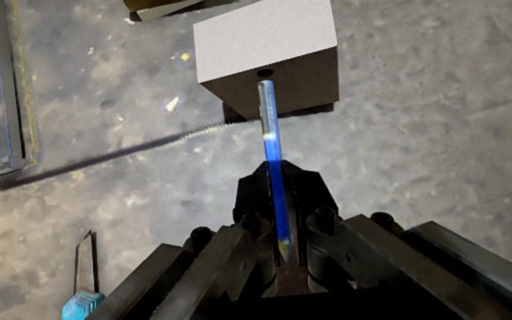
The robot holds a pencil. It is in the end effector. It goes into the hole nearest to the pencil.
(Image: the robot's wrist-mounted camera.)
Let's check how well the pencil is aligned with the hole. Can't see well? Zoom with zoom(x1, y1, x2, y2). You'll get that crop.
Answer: zoom(200, 40, 320, 160)
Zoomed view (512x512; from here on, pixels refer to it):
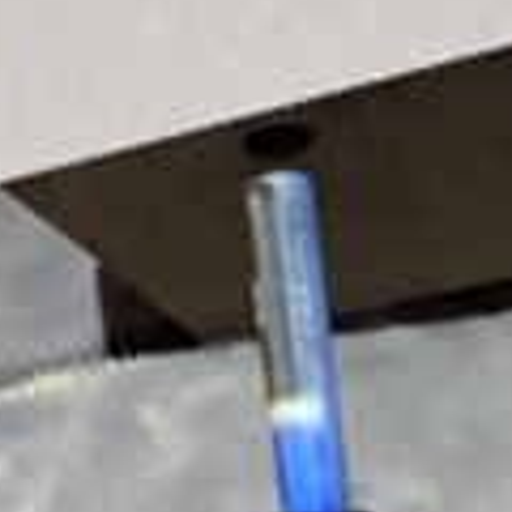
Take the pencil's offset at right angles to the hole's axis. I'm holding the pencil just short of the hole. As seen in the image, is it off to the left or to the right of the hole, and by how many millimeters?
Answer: To the left, 0.9 mm
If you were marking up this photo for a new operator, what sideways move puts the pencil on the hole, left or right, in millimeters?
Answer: Right, 0.9 mm
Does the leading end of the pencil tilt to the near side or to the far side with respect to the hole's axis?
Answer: Near side
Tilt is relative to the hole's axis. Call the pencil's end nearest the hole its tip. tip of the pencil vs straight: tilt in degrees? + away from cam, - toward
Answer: -9°
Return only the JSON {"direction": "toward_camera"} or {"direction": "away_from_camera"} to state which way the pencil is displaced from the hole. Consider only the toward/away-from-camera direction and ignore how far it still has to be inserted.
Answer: {"direction": "toward_camera"}
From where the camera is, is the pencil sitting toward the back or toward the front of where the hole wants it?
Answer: front
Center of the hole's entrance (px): (278, 141)
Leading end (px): (276, 183)
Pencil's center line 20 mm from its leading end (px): (296, 349)
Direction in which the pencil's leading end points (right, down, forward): [-0.12, -0.99, 0.00]
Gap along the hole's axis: 7.0 mm
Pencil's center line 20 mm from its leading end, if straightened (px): (296, 344)
